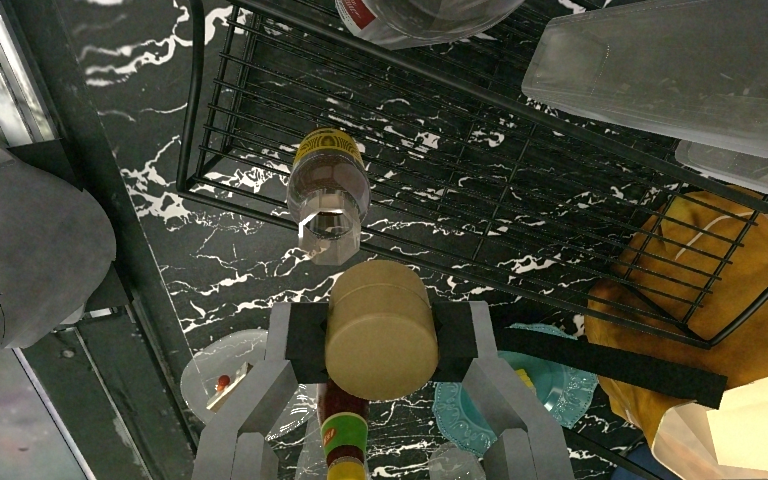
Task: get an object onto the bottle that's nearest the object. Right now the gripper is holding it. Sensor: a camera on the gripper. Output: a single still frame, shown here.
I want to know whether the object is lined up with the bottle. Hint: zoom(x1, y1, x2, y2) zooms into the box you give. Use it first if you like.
zoom(250, 200, 470, 420)
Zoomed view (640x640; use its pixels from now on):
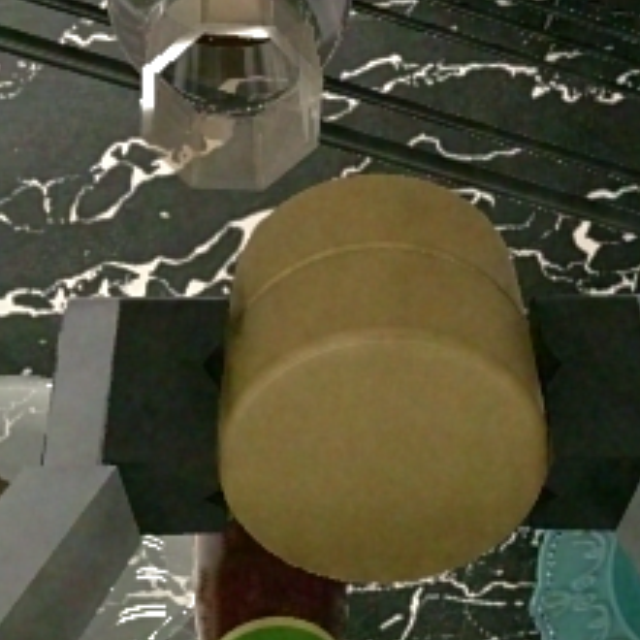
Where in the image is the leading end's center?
[374, 293]
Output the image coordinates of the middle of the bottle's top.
[231, 109]
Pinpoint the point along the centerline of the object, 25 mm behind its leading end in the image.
[384, 459]
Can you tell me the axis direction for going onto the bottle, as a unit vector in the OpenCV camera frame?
[-0.12, -0.37, 0.92]
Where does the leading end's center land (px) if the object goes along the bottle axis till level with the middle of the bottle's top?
[345, 154]
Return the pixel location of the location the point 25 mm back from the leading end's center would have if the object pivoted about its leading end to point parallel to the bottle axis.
[404, 436]
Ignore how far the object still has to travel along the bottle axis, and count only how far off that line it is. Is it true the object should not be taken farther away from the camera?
Yes
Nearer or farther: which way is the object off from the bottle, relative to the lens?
Farther
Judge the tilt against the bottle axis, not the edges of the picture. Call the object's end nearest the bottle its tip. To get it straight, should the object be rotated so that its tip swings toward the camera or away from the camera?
Away from the camera
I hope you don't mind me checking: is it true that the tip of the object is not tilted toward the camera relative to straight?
No
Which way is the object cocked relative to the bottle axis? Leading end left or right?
Right
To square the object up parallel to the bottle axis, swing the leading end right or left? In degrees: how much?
Left, 4 degrees
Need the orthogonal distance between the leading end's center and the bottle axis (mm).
16 mm
